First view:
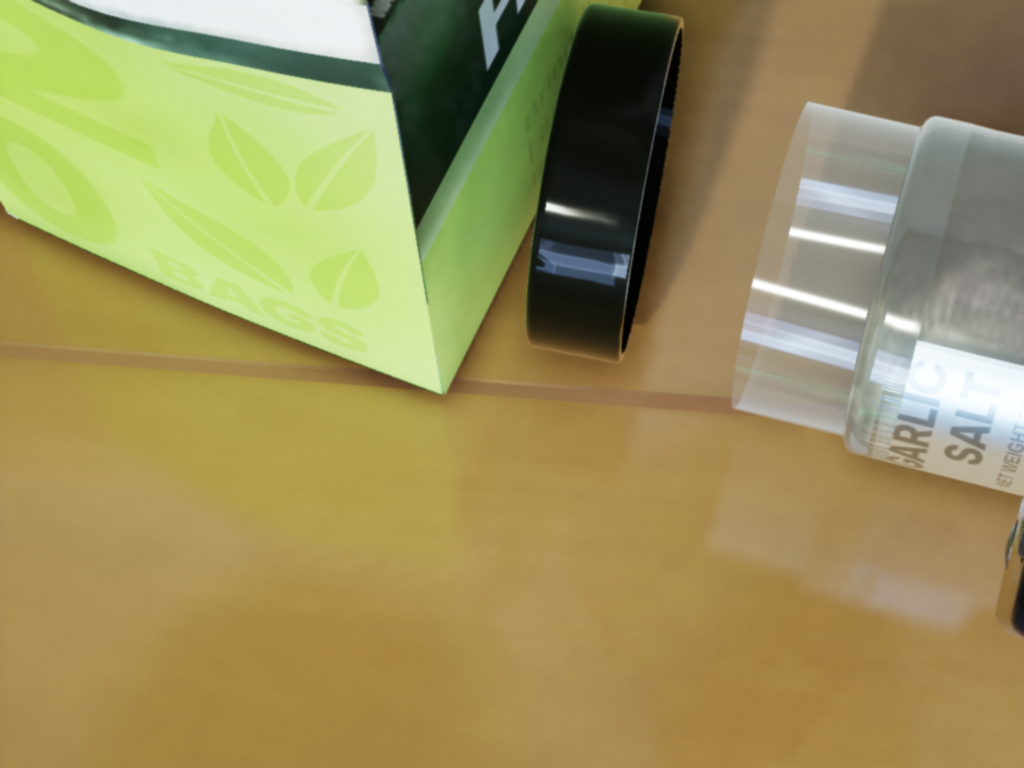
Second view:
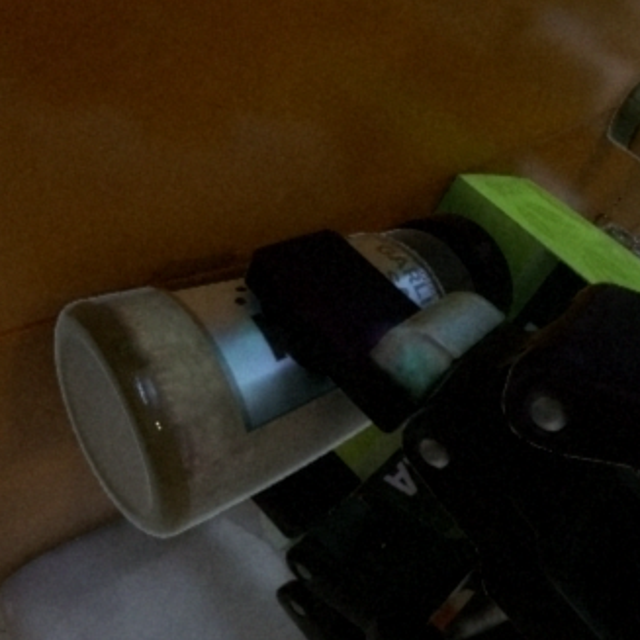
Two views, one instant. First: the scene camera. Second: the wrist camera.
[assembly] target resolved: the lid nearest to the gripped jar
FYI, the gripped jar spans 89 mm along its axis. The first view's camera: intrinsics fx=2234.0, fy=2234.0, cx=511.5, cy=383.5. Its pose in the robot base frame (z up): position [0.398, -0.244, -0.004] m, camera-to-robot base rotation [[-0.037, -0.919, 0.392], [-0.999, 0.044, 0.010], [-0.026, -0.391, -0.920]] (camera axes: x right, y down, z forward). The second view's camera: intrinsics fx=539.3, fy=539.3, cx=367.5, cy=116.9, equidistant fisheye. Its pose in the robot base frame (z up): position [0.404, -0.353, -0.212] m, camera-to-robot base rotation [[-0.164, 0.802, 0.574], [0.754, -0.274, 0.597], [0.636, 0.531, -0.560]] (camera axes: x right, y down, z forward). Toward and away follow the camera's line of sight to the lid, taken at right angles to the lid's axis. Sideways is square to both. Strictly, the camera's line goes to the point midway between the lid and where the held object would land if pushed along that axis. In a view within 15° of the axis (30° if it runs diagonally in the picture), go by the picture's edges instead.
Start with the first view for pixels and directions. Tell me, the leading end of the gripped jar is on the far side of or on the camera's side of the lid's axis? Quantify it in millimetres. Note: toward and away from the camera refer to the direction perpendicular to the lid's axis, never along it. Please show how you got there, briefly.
The first view: leading end at [771, 256], lid at [652, 192]
The second view: leading end at [413, 299], lid at [429, 291]
Let g be the gap along the axis, d the offset away from the first view's camera, and s the offset downward in the first view
s ≈ 5.3 mm
In the first view it looks 16.2 mm out along the axis: 1.0 g + 0.05 d = 16.2
In the second view it looks 0.1 mm across the axis (down is positive): -0.6 d - 0.8 s = 0.1
Solving: g = 16.6 mm, d = -7.2 mm
Answer: 7.2 mm to the camera's side
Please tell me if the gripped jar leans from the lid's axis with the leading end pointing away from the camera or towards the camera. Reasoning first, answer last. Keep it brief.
Leading end at [771, 256]
20 mm back along its center line: [929, 293]
If it were straight, that would be at [930, 284]
The difference has a component of 1.2 px towards the camera
At about 0.67 px/mm, that's 1.2 / 0.67 = 1.8 mm
Its back end leans asin(1.8 / 20) = 5° that way, so its leading end points away from the camera
Answer: Away
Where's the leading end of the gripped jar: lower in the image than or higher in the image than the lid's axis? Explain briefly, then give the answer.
Leading end at [771, 256], lid at [652, 192]
Gap along the axis ≈ 16.6 mm
Pushed straight in, it lands at [641, 233]
Its miss has a component of 42.0 px down in the image
Scale that way ≈ 7.86 px/mm
Offset = 42.0 / 7.86 = 5.3 mm
Answer: Lower
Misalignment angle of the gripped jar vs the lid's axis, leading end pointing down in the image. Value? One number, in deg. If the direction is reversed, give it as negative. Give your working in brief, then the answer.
Leading end at [771, 256]
20 mm back along its center line: [929, 293]
If it were straight, that would be at [930, 284]
The difference has a component of 9.1 px down in the image
At about 8.07 px/mm, that's 9.1 / 8.07 = 1.1 mm
Its back end leans asin(1.1 / 20) = 3° that way, so its leading end points up in the image
Answer: -3
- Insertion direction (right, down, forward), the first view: [-0.98, -0.18, 0.09]
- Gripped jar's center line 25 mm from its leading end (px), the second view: [352, 328]
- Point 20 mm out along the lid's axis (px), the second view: [384, 312]
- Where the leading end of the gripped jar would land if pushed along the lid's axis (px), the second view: [449, 281]
